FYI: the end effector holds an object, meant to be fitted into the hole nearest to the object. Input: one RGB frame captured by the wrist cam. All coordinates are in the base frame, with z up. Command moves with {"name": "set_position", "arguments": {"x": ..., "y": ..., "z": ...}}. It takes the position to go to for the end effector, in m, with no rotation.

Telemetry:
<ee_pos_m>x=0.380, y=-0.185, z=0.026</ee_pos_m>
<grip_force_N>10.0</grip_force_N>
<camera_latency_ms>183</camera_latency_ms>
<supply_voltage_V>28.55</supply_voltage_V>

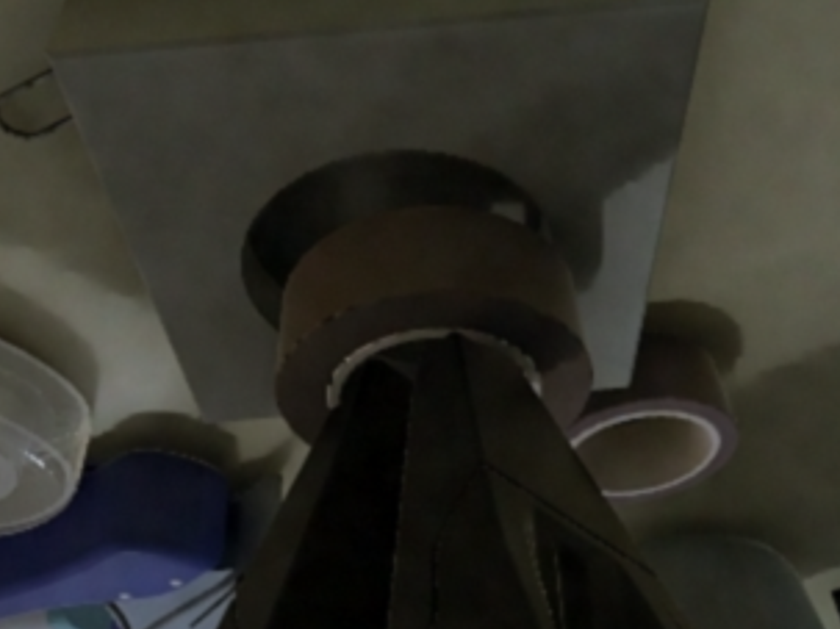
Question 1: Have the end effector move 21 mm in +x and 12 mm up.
{"name": "set_position", "arguments": {"x": 0.401, "y": -0.185, "z": 0.038}}

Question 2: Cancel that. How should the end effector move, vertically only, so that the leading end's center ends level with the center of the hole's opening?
{"name": "set_position", "arguments": {"x": 0.380, "y": -0.185, "z": 0.025}}
